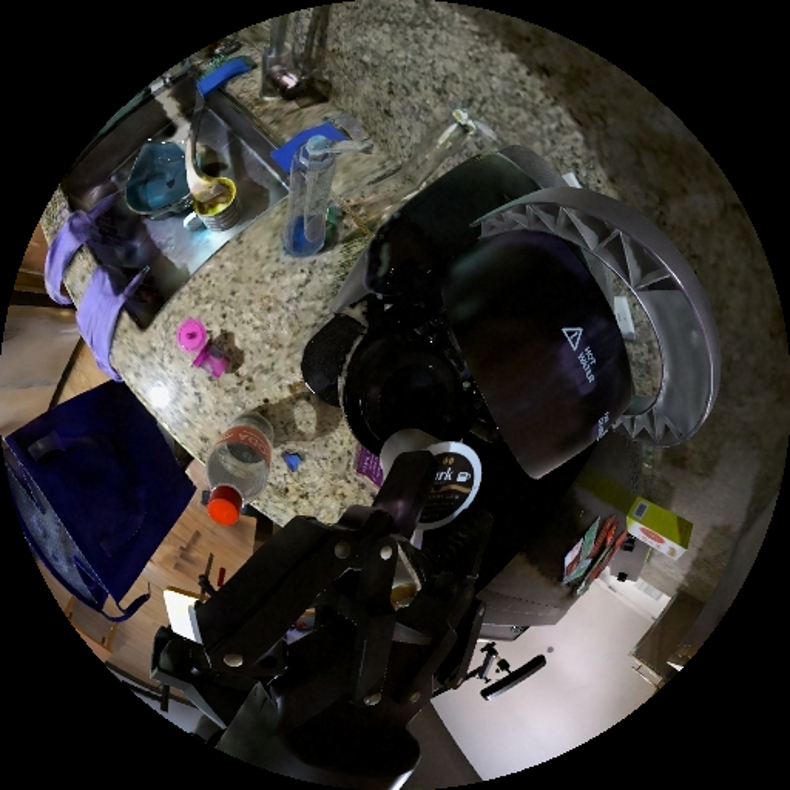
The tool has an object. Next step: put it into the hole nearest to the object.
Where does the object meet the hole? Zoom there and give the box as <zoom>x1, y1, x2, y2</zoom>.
<zoom>270, 330, 510, 570</zoom>
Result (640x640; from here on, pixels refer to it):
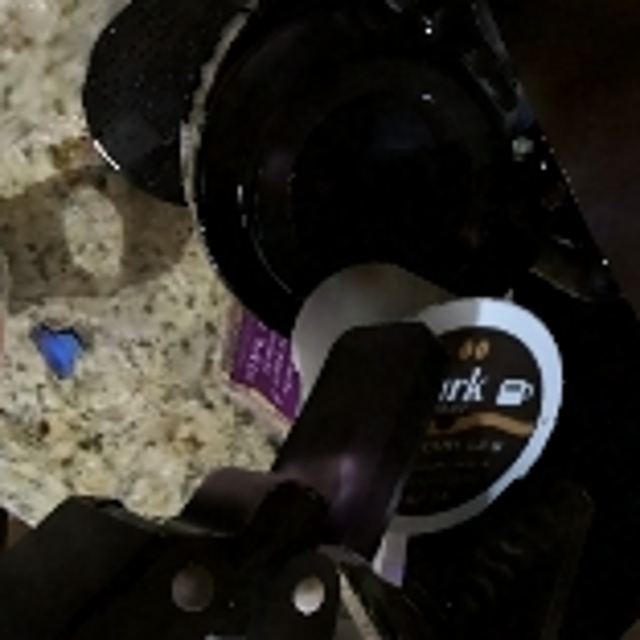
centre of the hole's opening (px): (386, 192)
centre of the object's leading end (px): (364, 334)
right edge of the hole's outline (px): (473, 184)
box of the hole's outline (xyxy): [290, 90, 472, 288]
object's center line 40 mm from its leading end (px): (443, 418)
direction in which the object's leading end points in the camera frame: [-0.34, -0.22, 0.91]
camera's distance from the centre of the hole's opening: 16.8 cm
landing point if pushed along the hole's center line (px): (358, 328)
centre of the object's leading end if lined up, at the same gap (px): (393, 195)
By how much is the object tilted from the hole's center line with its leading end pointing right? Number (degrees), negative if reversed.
0
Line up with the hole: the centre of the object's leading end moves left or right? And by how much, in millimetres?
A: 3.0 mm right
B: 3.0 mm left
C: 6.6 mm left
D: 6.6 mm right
D
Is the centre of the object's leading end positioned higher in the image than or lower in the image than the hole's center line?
lower
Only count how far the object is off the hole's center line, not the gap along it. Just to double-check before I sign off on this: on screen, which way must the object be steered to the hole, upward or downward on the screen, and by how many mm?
Upward, 33.0 mm
